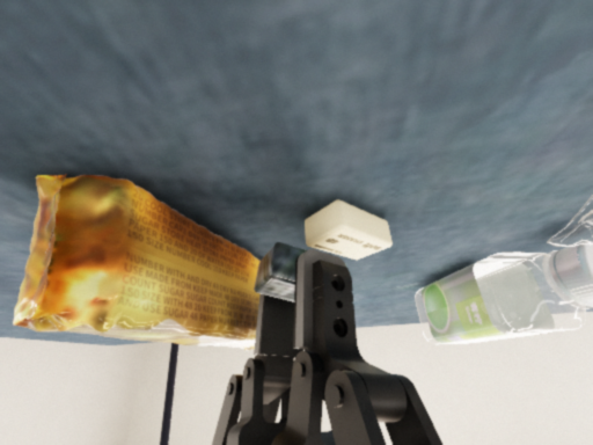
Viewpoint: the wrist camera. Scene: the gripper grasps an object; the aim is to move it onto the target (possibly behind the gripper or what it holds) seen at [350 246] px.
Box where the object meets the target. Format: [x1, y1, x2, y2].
[140, 105, 480, 445]
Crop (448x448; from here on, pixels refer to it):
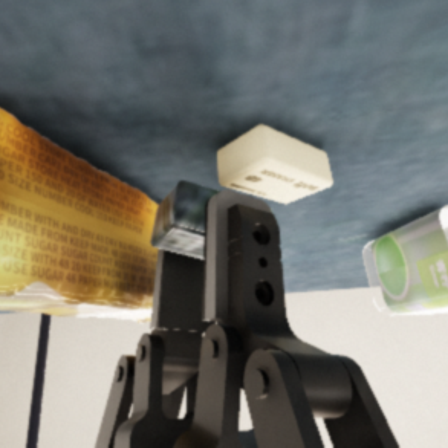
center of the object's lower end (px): (212, 205)
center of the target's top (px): (277, 186)
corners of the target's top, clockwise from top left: (217, 186), (266, 161), (335, 186), (285, 205)
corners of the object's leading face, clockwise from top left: (180, 176), (274, 205), (238, 228), (156, 206)
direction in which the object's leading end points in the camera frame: [0.11, -0.83, 0.55]
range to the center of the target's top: 14.6 cm
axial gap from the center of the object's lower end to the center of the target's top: 8 mm
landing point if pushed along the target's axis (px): (211, 184)
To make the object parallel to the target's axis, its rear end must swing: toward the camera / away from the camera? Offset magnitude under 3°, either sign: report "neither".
away
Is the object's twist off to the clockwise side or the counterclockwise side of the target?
counterclockwise
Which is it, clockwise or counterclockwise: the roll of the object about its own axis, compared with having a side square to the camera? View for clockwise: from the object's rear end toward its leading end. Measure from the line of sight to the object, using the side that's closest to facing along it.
clockwise
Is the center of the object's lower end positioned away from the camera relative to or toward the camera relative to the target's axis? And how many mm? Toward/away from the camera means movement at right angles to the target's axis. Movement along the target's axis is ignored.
7 mm toward
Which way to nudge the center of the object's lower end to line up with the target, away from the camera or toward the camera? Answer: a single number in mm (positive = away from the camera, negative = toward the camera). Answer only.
7
